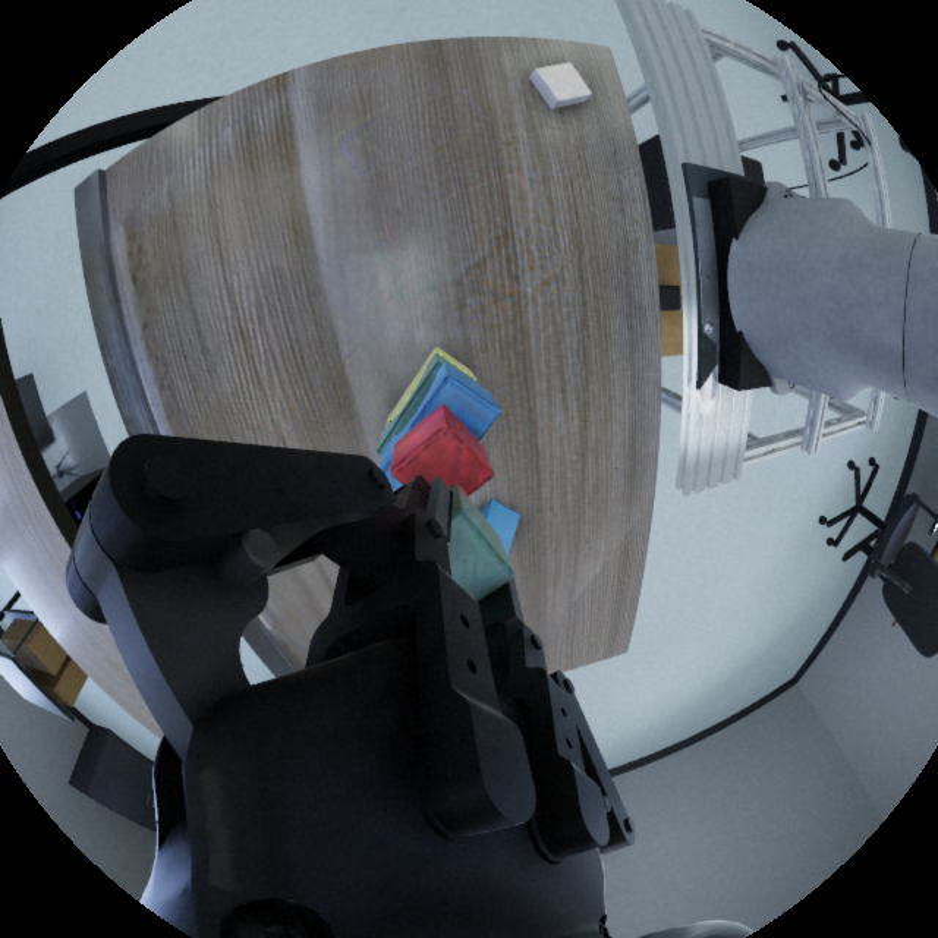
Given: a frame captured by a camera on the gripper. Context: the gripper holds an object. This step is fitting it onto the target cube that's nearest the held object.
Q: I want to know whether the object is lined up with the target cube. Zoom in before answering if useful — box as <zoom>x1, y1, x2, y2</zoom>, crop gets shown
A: <zoom>290, 390, 580, 680</zoom>
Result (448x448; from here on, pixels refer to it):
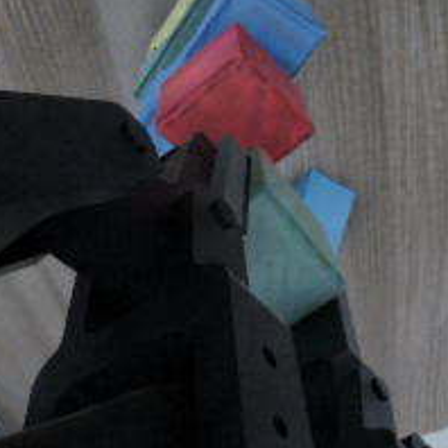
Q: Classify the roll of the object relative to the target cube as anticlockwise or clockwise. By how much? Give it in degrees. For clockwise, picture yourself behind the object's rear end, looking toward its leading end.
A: 5° clockwise
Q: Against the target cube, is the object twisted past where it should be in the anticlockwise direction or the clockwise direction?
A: clockwise
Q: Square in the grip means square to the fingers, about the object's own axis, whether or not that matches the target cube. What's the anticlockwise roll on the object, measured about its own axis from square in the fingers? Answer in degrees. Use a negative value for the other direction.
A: -1
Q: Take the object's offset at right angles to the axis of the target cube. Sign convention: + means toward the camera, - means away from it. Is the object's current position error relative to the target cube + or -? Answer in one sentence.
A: The error is -.
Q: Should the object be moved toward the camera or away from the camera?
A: toward the camera
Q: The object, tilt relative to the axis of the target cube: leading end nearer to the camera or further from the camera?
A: Further
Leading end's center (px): (242, 222)
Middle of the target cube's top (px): (235, 132)
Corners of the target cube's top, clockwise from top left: (152, 129), (243, 53), (317, 134), (229, 201)
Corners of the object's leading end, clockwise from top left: (155, 213), (257, 140), (326, 230), (228, 295)
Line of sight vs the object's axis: 25°
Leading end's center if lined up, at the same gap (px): (238, 157)
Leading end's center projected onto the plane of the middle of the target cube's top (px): (239, 194)
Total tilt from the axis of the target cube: 11°
